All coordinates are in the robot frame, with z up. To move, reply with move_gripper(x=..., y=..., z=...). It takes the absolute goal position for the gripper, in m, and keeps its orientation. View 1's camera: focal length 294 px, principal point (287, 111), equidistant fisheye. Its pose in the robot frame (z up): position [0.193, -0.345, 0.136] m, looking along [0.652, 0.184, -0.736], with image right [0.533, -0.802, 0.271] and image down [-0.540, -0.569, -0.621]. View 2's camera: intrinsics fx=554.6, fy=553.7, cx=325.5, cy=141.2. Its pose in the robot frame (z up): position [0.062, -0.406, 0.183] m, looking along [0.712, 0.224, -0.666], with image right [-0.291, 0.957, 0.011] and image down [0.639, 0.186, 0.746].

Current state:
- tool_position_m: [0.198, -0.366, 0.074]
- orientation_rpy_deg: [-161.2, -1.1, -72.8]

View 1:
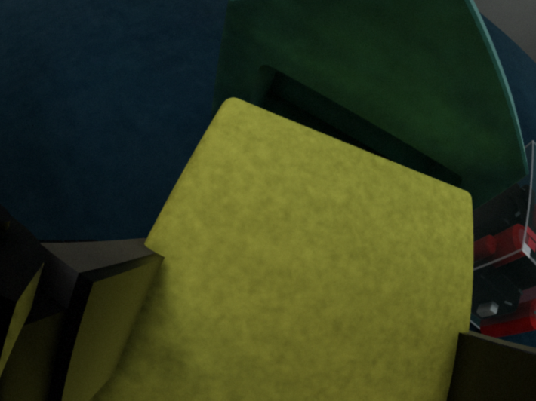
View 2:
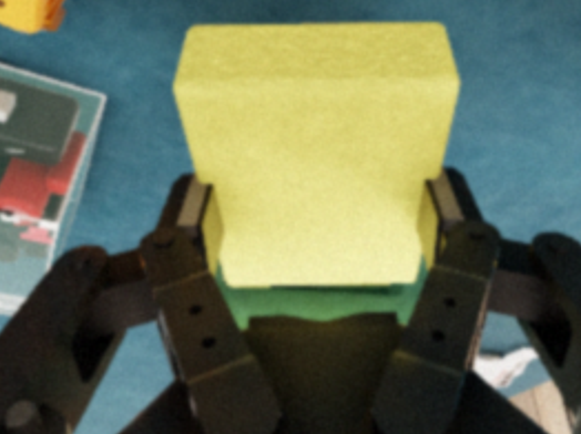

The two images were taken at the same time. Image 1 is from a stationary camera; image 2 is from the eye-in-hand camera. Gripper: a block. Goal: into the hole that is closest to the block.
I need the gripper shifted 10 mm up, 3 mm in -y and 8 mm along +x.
move_gripper(x=0.206, y=-0.369, z=0.084)
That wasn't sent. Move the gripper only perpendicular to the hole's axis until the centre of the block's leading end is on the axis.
move_gripper(x=0.198, y=-0.366, z=0.067)
